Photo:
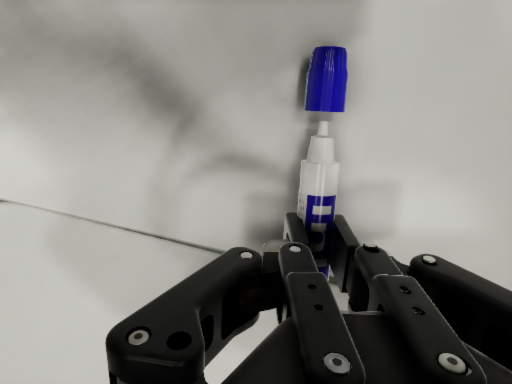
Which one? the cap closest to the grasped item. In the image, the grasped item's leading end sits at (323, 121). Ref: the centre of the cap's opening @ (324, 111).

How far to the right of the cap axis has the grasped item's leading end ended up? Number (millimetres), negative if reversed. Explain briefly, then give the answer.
Leading end at (323, 121), cap at (324, 111)
Gap along the axis ≈ 4.4 mm
Pushed straight in, it lands at (324, 111)
Its miss has a component of 0.7 px right
Scale that way ≈ 2.24 px/mm
Offset = 0.7 / 2.24 = 0.3 mm
Answer: 0.3
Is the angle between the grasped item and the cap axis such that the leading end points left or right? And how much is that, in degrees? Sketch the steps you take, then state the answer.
Leading end at (323, 121)
50 mm back along its center line: (314, 226)
If it were straight, that would be at (313, 225)
The difference has a component of 0.8 px right
At about 2.08 px/mm, that's 0.8 / 2.08 = 0.4 mm
Its tail end leans asin(0.4 / 50) = 0° that way
Answer: 0°
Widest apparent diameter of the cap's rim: 33 px
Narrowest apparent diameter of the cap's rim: 0 px
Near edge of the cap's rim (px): (323, 111)
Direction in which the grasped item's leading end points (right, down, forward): [0.04, -0.97, -0.22]
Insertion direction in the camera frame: [0.05, -0.97, -0.24]
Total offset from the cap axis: 2.5 mm
